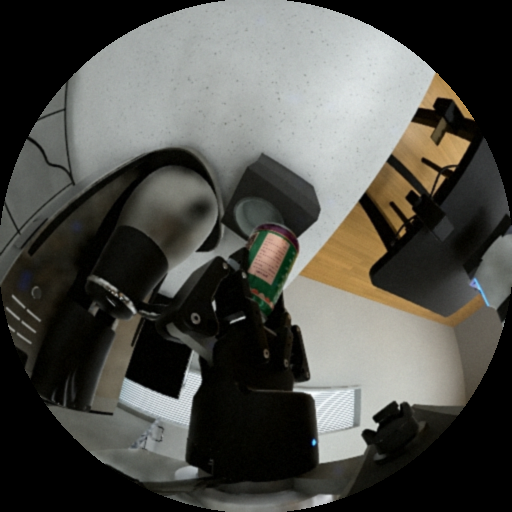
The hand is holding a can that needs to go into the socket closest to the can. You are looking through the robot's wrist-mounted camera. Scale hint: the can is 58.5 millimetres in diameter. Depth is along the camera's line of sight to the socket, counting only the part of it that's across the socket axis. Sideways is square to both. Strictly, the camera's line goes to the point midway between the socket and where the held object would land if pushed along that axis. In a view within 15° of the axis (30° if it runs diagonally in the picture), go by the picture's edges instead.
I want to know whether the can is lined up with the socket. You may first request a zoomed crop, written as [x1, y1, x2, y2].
[220, 190, 360, 330]
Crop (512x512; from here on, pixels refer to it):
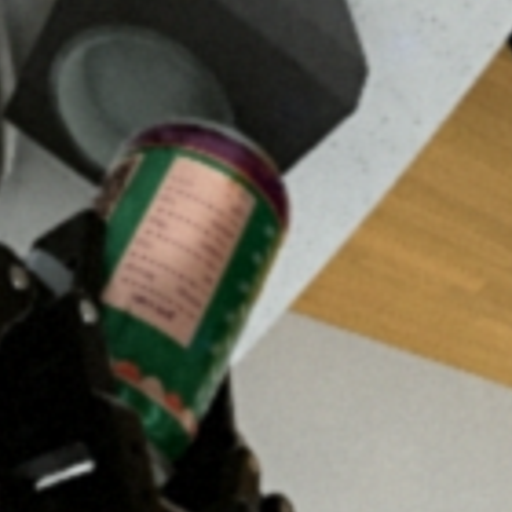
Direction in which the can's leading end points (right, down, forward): [0.42, -0.75, 0.51]
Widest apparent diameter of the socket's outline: 184 px
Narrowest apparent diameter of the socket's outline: 134 px
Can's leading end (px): (209, 179)

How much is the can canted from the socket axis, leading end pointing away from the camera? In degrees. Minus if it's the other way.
-7.1

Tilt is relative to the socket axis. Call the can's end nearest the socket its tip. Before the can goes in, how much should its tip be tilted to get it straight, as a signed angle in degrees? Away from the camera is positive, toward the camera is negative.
+7.1°
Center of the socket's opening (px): (137, 116)
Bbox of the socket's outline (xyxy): [58, 34, 225, 189]
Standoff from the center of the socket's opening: 10.2 mm
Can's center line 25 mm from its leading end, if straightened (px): (179, 230)
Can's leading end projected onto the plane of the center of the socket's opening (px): (220, 160)
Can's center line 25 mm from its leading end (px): (179, 238)
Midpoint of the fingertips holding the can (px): (137, 288)
